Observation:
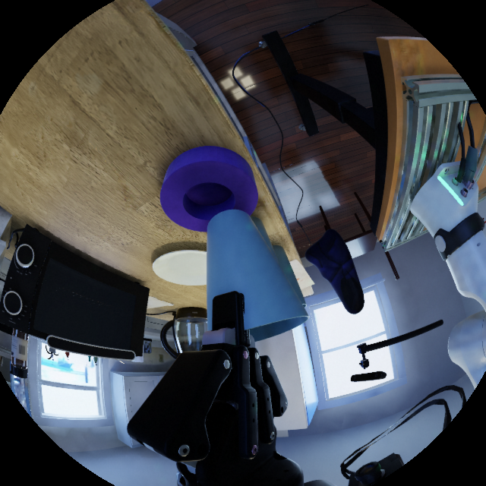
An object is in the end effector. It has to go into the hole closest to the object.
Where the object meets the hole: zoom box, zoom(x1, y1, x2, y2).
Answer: zoom(90, 120, 320, 350)
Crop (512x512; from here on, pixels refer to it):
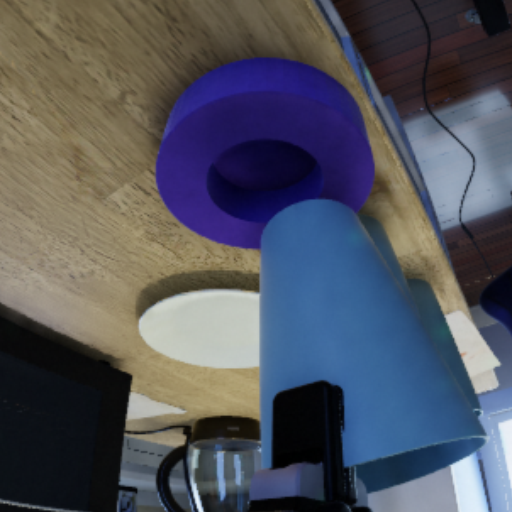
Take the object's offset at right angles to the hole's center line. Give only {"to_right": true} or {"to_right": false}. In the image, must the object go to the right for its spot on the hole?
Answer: {"to_right": false}
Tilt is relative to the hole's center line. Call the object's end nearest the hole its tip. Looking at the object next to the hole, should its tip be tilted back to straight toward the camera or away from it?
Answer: Its tip should be tilted back toward the camera.
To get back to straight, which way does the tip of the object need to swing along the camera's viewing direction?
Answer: Toward the camera
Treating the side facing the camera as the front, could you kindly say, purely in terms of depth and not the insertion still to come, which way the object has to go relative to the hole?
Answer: Toward the front
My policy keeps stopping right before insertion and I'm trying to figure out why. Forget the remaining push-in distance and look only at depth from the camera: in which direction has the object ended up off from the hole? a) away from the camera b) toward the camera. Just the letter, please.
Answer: a
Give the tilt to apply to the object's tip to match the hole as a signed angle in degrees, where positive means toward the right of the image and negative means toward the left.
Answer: +7.1°
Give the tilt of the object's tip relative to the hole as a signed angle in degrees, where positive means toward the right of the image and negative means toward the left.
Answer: -7.1°
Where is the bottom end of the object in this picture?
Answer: (310, 234)
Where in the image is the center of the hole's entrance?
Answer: (264, 185)
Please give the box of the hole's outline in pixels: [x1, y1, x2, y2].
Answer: [206, 139, 323, 222]
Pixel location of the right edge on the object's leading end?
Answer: (358, 227)
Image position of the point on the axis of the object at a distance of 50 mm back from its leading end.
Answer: (332, 313)
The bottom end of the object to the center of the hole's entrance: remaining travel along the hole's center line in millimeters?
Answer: 20 mm
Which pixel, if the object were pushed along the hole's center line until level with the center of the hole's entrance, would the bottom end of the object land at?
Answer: (308, 206)
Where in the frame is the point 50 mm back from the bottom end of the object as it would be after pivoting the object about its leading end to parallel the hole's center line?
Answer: (318, 319)
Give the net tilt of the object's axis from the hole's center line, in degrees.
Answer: 8.6°
